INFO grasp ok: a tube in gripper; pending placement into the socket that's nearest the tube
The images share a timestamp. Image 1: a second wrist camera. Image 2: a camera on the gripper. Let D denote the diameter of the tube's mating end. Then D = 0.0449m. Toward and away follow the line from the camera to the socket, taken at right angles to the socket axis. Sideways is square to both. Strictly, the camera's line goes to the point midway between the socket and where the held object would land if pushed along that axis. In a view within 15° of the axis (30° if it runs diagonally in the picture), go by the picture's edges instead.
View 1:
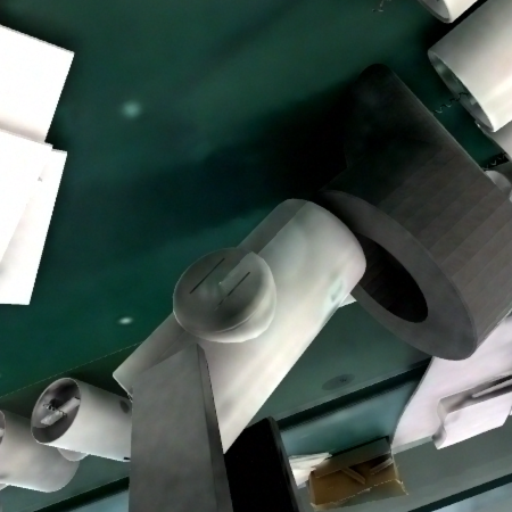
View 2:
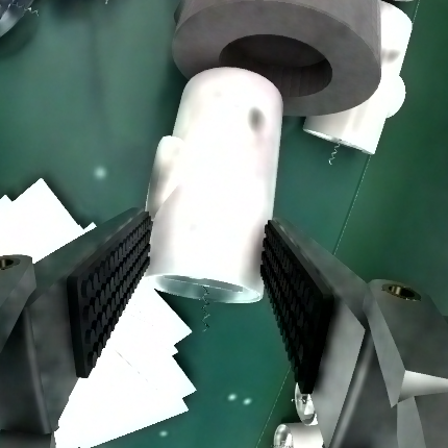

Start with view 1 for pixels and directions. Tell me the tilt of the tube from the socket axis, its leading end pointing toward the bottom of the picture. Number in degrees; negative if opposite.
-8
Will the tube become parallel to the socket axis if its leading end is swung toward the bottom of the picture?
Yes
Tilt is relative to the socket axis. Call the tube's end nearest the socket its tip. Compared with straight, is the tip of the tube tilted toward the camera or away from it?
The tip is tilted 7° away from the camera.
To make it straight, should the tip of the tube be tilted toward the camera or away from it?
The tip should be tilted 7° toward the camera.
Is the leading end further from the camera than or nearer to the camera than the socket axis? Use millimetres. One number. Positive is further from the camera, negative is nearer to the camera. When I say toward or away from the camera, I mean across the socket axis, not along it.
5.5
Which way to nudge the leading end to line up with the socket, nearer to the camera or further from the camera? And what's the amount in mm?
Nearer, 5.5 mm
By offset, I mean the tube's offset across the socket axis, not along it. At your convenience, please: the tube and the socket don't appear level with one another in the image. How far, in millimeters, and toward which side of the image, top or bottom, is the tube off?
Toward the top, 27.0 mm
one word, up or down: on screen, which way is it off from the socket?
up
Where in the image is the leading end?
x=322, y=237
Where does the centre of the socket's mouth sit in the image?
x=379, y=277
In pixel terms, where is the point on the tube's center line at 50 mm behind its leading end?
x=243, y=327
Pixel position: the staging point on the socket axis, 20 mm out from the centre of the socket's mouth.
x=343, y=310
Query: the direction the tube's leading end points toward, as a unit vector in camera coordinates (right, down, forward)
[0.64, -0.65, 0.42]
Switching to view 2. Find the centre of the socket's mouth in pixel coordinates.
x=275, y=68
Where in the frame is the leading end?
x=233, y=97
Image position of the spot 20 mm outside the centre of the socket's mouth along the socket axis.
x=269, y=108
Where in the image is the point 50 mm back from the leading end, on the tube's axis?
x=218, y=190
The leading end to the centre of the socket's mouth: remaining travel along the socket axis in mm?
4.3 mm
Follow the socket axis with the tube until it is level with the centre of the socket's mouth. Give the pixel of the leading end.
x=235, y=89
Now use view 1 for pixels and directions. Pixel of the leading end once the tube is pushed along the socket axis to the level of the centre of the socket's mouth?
x=330, y=230
